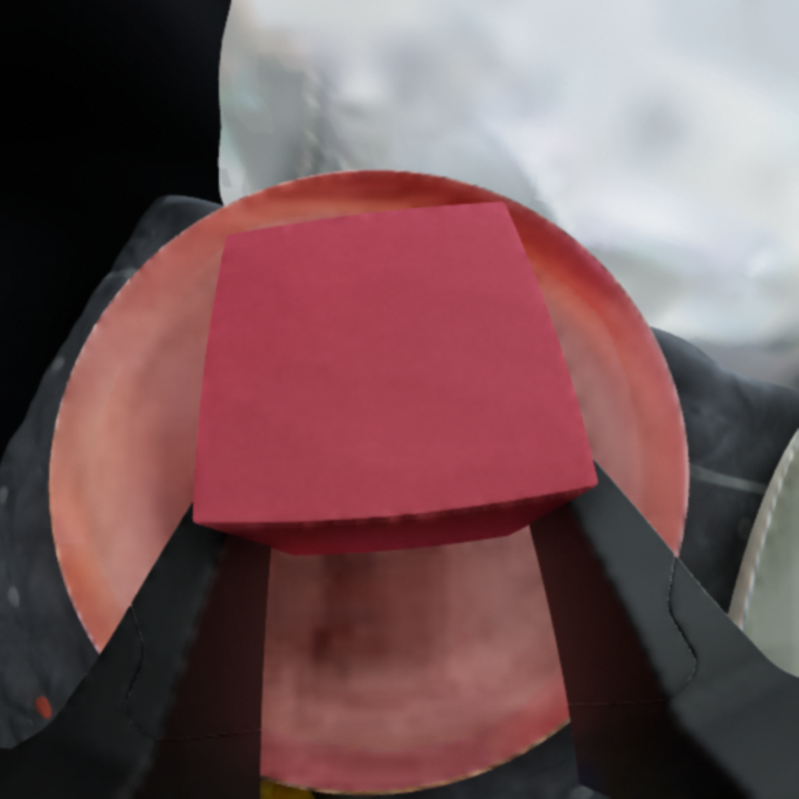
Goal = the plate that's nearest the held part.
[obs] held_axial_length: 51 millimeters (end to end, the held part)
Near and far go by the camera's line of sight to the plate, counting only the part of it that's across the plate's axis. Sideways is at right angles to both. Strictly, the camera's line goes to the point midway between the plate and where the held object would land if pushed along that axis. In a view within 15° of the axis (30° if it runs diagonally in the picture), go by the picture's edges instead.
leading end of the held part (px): (392, 447)
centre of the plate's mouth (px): (337, 429)
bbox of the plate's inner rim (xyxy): [52, 171, 683, 789]
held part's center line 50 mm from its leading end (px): (377, 335)
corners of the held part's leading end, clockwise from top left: (291, 368), (475, 348), (510, 535), (292, 556)
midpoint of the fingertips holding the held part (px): (380, 443)
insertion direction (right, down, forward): [0.11, 0.42, 0.90]
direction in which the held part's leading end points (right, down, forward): [0.11, 0.49, 0.87]
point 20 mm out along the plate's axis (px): (322, 403)
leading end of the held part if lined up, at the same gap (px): (335, 425)

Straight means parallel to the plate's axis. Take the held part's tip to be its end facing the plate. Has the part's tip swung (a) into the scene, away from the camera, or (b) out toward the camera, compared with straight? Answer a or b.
b

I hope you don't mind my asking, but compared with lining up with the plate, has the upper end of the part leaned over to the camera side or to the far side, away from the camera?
Far side

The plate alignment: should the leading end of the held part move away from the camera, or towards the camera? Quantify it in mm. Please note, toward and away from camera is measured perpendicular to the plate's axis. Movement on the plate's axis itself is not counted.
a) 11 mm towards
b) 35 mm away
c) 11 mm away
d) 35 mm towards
c

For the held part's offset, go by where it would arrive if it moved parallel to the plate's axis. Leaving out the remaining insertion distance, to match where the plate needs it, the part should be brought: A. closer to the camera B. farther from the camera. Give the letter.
B

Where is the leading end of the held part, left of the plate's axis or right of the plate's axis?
right

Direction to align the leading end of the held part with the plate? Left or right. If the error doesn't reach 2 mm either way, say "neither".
left

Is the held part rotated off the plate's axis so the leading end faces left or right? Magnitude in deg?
left, 2°

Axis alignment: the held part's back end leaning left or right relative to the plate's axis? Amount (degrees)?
right, 2°
